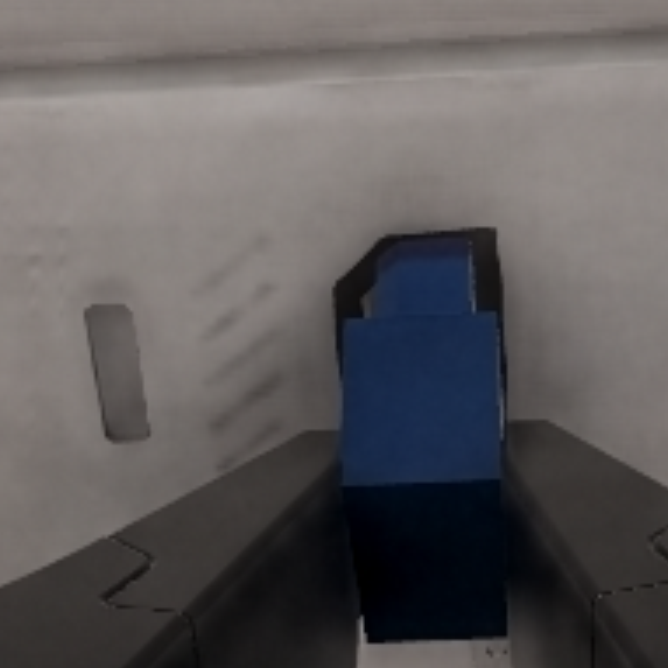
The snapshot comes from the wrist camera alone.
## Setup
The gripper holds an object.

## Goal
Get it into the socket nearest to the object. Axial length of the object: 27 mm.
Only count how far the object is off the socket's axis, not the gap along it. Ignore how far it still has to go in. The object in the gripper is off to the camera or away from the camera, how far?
To the camera, 7 mm.
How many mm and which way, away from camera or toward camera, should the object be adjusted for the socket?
7 mm away from the camera.
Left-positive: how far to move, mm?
1 mm
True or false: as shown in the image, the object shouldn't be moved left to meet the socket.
False
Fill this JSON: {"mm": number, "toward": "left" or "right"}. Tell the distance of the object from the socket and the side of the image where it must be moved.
{"mm": 1, "toward": "left"}
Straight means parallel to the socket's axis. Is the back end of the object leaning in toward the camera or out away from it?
away
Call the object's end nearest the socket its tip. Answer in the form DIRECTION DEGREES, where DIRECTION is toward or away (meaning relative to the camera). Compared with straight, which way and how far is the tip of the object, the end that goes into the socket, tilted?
toward 20.0
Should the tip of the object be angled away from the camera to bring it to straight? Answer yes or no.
yes
